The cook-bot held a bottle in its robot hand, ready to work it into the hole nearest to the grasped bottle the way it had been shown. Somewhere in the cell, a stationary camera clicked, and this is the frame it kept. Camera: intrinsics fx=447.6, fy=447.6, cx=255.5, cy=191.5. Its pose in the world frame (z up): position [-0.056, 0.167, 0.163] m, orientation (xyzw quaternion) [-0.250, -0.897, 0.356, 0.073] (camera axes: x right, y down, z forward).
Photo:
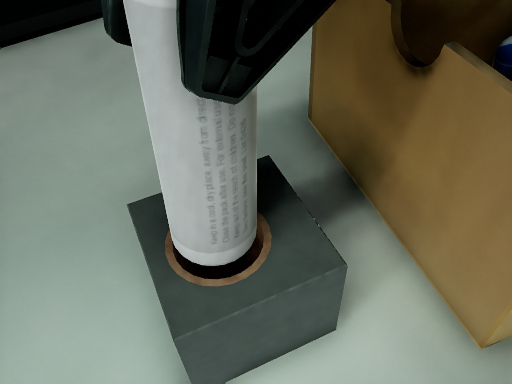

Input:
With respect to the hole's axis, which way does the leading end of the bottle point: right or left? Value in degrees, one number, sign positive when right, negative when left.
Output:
-3
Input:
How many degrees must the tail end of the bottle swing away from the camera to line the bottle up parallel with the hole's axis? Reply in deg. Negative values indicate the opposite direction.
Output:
-2
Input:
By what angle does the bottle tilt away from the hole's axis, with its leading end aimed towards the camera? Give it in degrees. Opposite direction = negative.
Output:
2
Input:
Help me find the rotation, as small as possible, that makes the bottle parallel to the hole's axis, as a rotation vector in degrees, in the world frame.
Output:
[-1, 4, 0]
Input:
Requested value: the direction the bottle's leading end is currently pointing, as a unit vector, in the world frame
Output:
[0.06, 0.01, -1.00]
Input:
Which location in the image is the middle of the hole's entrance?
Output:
(218,239)
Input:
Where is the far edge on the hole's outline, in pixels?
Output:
(211,205)
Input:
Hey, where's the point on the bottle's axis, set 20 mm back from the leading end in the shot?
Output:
(210,191)
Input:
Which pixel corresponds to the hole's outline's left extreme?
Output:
(172,248)
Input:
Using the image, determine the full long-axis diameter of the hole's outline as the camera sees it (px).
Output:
92
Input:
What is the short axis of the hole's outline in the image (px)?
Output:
73
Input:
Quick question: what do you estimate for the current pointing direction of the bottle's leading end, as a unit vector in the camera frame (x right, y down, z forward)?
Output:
[0.00, 0.71, 0.71]
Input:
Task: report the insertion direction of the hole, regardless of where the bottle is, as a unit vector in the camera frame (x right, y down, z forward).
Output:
[0.05, 0.68, 0.74]
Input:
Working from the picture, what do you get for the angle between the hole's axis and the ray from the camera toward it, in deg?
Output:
37
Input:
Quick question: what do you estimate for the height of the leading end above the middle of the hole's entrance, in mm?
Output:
1
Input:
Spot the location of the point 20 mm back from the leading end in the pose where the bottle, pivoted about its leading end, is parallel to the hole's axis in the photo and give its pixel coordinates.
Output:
(206,193)
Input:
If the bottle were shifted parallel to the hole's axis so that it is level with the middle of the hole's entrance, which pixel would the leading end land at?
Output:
(215,236)
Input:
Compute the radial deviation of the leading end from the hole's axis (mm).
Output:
2
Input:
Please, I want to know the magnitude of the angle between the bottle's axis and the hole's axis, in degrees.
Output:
4
